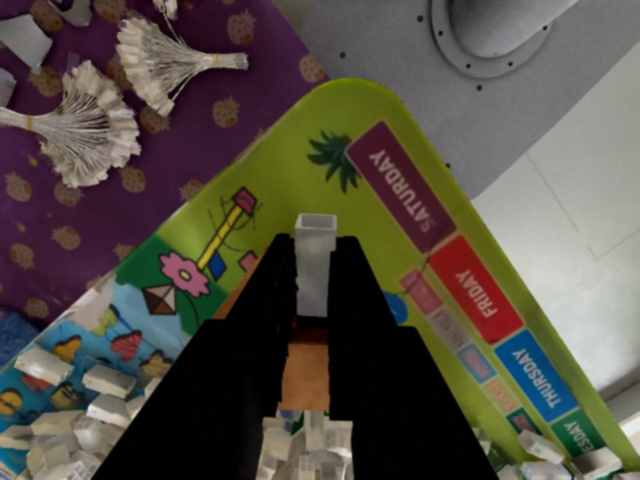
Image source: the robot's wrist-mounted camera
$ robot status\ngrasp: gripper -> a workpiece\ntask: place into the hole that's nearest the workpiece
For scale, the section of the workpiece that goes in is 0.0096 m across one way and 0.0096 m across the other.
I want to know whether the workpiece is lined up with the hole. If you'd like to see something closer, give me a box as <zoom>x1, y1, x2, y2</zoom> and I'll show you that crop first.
<zoom>200, 180, 380, 360</zoom>
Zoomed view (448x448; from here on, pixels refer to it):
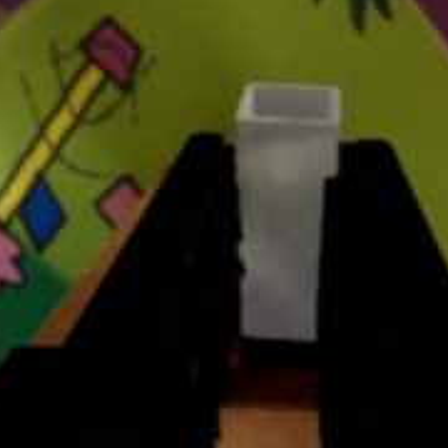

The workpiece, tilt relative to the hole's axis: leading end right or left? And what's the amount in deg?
Right, 1°

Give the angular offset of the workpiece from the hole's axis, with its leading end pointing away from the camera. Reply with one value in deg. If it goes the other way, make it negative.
13

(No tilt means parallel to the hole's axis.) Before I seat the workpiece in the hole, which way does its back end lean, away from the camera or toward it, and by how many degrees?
Toward the camera, by 13 degrees.

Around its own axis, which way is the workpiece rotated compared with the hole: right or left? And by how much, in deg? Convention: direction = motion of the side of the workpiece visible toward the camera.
Left, 3°

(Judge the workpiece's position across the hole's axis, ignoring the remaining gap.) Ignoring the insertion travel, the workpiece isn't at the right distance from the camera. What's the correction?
Bring it closer to the camera.

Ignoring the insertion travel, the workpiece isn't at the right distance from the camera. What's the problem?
It's too far from the camera.
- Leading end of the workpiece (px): (283, 311)
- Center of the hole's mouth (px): (278, 343)
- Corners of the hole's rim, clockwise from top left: (237, 319), (321, 323), (326, 371), (229, 367)
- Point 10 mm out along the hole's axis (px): (283, 261)
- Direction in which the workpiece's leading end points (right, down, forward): [-0.04, 0.90, 0.44]
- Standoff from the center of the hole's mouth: 3 mm
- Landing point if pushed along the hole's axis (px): (282, 335)
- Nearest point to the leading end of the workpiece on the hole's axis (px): (280, 319)
